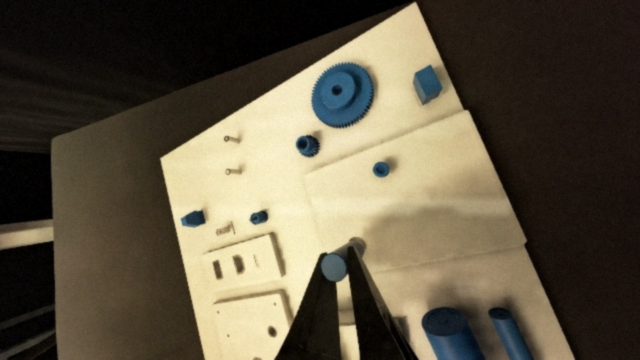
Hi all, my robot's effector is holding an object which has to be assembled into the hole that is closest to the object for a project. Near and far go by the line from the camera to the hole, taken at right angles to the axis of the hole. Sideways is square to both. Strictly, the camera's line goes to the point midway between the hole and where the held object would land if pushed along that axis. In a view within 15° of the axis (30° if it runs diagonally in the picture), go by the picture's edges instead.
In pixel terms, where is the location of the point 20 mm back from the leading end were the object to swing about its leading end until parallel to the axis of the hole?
(348, 260)
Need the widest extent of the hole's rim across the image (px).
19
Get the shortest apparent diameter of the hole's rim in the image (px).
17
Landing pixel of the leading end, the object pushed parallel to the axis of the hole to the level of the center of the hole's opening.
(358, 242)
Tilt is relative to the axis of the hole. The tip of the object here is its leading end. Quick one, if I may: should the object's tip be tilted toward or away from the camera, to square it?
Toward
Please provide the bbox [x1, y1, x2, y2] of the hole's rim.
[348, 236, 366, 254]
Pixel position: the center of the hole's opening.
(357, 245)
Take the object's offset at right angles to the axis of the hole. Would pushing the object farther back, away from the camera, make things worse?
No
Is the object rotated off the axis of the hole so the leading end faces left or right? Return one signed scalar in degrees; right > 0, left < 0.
6
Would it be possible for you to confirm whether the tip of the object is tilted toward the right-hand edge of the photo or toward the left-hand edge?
It is tilted toward the right-hand edge.
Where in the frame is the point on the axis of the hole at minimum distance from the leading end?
(352, 254)
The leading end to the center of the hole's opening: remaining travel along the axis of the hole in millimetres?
Can't tell exactly from this far: roughly 18 to 38 mm. A closer look would settle it.
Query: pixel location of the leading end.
(354, 251)
